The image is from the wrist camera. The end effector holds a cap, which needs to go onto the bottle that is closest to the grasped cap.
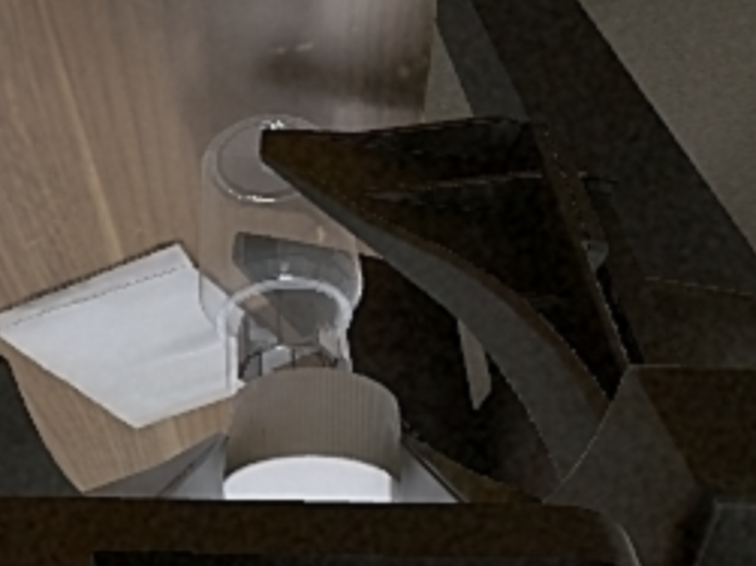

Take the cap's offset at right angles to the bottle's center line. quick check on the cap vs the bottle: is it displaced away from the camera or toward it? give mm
toward the camera, 17 mm

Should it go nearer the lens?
No

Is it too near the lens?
Yes

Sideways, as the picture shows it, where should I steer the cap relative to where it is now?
Further left

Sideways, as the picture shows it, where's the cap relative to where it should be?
Too far right

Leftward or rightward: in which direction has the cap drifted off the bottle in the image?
Rightward

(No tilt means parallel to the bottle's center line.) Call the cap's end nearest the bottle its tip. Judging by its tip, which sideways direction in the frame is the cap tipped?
Right

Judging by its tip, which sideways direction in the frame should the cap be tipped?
Left

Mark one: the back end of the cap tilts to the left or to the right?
left
